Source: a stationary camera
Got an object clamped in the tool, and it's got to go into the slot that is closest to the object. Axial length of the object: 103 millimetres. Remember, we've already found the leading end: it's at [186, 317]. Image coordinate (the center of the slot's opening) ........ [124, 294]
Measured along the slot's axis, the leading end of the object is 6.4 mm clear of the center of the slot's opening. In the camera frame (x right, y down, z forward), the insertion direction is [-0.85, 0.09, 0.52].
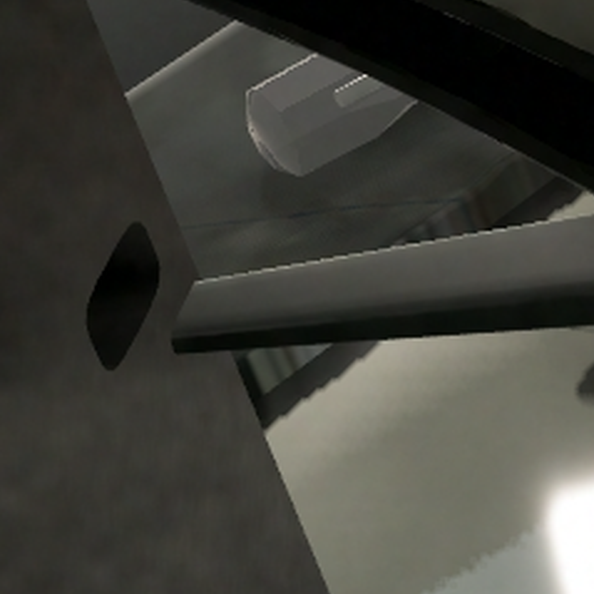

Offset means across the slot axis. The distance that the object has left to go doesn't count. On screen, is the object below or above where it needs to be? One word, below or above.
below
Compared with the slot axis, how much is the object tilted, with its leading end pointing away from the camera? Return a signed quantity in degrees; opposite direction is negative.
-1
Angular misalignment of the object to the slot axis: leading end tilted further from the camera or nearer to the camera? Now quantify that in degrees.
Nearer, 1°
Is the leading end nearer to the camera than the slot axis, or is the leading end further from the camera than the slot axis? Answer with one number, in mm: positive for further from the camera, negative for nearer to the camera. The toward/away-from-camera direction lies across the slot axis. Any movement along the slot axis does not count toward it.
-3.7
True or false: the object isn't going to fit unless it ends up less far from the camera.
False
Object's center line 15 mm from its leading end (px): [397, 291]
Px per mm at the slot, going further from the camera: 6.3
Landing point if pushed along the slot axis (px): [104, 327]
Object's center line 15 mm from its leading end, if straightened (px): [395, 292]
